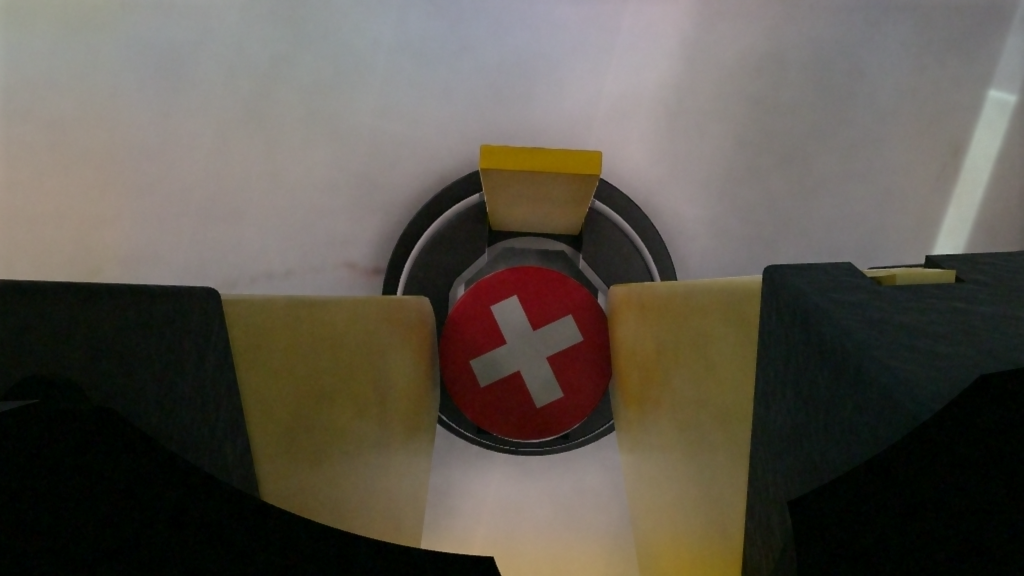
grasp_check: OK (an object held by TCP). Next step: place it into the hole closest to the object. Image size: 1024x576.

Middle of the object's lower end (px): (528, 358)
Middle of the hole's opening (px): (529, 335)
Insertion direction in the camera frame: [0.03, -0.12, 0.99]
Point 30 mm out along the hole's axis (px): (527, 381)
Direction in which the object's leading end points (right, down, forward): [0.05, 0.22, 0.97]
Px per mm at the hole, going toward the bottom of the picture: 6.2
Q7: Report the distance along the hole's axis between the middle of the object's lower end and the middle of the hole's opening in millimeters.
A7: Can't tell exactly from nearly end-on: roughly 11 to 24 mm. A look from the side would help.
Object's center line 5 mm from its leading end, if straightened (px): (528, 367)
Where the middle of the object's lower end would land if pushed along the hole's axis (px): (529, 335)
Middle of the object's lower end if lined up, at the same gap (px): (528, 359)
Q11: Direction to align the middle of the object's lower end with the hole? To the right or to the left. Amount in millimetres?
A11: 0 mm
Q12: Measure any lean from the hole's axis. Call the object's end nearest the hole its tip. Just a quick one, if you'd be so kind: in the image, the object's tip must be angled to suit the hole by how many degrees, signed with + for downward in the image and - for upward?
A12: -20°
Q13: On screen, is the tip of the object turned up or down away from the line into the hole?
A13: down
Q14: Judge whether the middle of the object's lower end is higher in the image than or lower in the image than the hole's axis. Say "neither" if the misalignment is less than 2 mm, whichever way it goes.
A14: neither
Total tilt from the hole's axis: 20°
